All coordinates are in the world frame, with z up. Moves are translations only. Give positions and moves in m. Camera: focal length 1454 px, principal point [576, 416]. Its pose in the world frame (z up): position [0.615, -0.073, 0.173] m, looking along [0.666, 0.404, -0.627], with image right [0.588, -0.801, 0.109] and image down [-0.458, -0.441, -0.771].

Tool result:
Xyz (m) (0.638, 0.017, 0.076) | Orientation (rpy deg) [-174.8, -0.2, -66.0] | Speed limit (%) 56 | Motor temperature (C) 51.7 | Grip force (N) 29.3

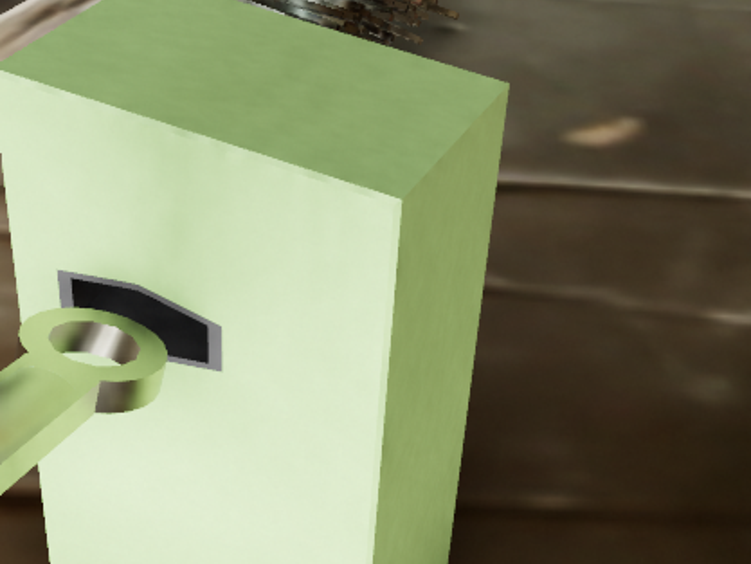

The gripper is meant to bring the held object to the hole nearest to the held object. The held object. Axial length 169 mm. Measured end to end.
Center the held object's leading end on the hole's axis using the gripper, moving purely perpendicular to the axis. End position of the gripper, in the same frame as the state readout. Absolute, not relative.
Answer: (0.638, 0.017, 0.076)
